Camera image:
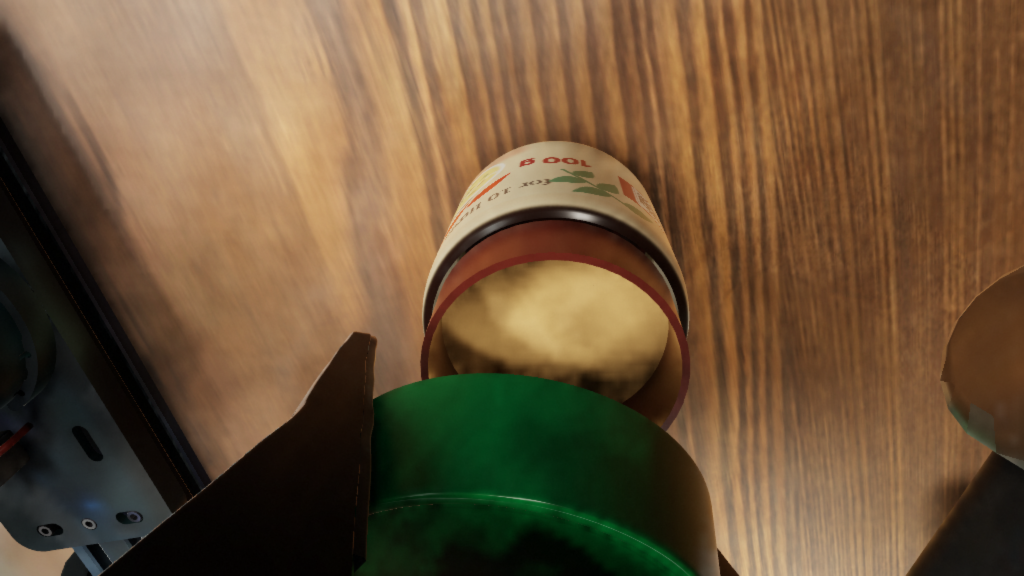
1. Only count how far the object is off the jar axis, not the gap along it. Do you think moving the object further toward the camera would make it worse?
No
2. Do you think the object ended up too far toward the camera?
No
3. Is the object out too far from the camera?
Yes
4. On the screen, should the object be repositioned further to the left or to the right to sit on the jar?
It should be repositioned further to the right.
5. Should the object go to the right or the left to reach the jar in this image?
The right
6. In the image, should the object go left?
No
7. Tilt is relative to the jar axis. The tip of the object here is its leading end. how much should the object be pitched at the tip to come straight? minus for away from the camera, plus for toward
-10°
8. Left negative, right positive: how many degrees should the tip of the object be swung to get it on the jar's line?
-3°
